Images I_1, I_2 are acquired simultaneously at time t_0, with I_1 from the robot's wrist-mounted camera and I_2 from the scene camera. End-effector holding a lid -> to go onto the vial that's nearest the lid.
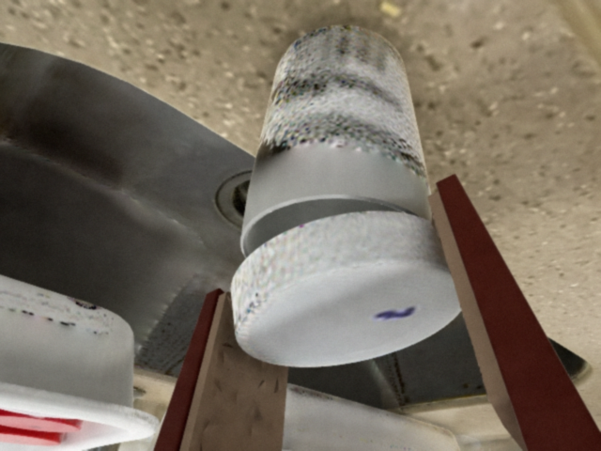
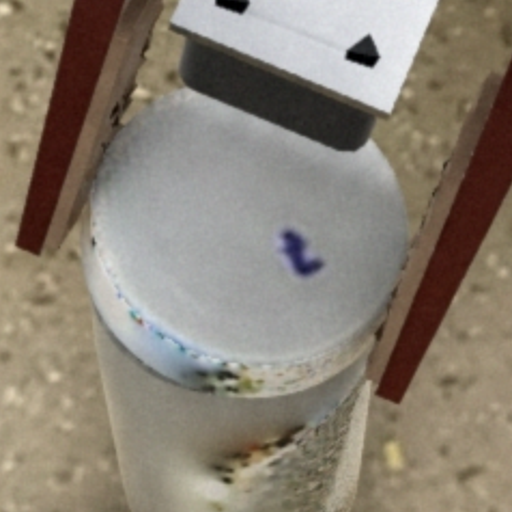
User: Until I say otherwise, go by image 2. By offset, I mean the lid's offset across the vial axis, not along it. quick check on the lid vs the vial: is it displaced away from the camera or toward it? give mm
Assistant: toward the camera, 1 mm
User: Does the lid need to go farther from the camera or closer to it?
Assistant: Farther from the camera, by 1 mm.
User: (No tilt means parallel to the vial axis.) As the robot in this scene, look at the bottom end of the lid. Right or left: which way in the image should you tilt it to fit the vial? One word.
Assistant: right
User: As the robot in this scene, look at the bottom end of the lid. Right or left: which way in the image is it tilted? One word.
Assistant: left
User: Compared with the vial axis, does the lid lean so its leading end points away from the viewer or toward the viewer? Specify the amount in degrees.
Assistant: 8.4° away
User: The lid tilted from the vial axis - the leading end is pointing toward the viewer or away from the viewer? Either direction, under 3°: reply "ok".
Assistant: away
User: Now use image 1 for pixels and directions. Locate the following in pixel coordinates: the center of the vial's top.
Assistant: [337, 254]
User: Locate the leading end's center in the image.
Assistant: [342, 278]
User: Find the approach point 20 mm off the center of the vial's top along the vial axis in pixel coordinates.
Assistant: [335, 352]
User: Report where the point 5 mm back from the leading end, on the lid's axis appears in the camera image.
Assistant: [347, 301]
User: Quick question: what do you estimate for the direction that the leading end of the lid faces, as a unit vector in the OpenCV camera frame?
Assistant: [-0.15, -0.80, 0.58]
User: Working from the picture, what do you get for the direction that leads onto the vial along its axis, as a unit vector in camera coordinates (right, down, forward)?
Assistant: [0.06, -0.84, 0.54]
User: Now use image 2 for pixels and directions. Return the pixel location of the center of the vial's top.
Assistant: [234, 271]
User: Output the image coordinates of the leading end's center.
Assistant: [239, 252]
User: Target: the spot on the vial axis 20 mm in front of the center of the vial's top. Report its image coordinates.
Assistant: [231, 184]
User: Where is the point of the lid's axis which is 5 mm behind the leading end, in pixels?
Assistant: [245, 236]
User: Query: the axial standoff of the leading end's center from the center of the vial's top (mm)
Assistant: 5
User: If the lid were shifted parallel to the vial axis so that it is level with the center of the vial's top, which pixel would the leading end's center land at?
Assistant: [240, 276]
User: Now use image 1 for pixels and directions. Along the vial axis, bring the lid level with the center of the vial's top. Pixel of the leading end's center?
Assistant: [342, 253]
